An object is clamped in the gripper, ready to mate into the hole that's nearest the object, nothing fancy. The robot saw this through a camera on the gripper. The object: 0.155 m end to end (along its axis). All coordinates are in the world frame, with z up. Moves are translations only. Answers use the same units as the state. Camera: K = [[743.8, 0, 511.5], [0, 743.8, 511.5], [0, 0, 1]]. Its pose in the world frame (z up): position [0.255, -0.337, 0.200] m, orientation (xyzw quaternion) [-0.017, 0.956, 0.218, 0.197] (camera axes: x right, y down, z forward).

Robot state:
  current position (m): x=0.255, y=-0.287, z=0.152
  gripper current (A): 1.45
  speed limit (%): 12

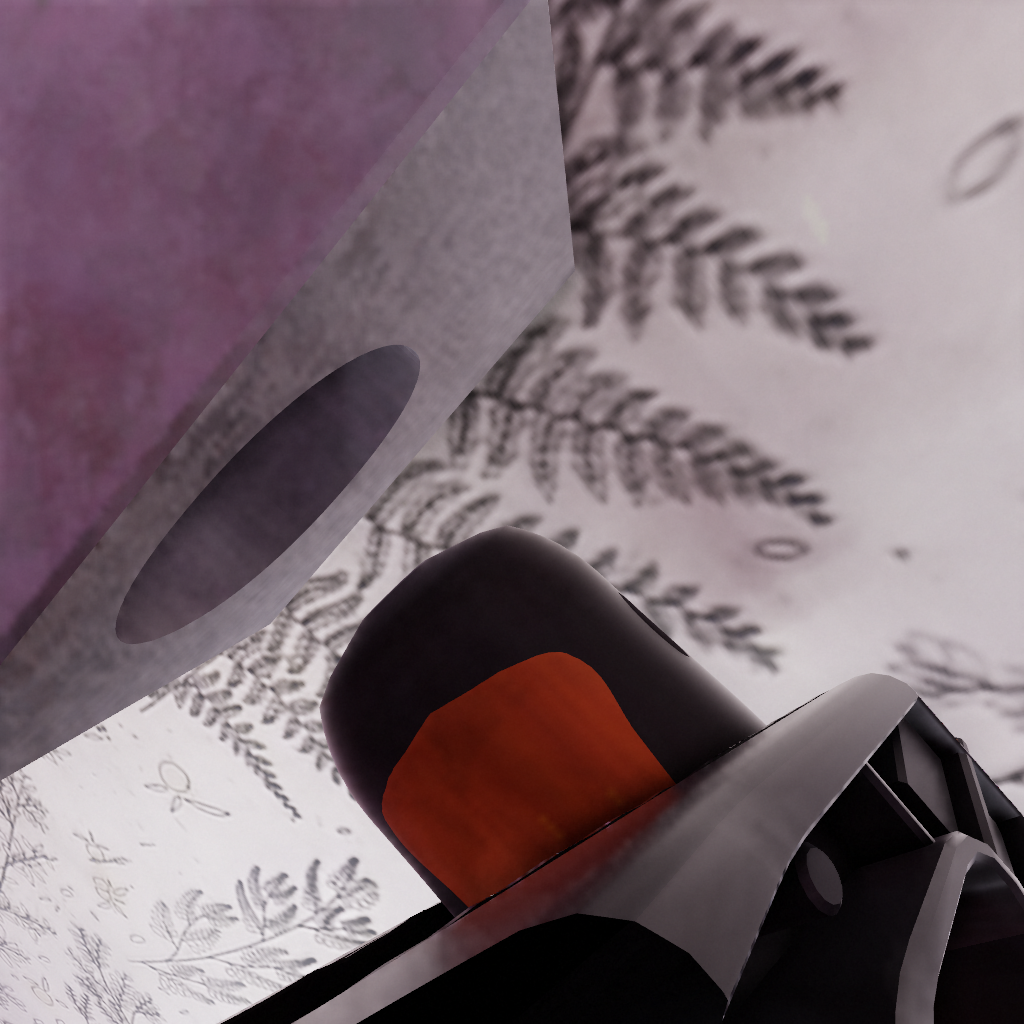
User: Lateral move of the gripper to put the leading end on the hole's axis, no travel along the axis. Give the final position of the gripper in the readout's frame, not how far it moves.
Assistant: x=0.254, y=-0.288, z=0.153
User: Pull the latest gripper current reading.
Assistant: 1.45 A
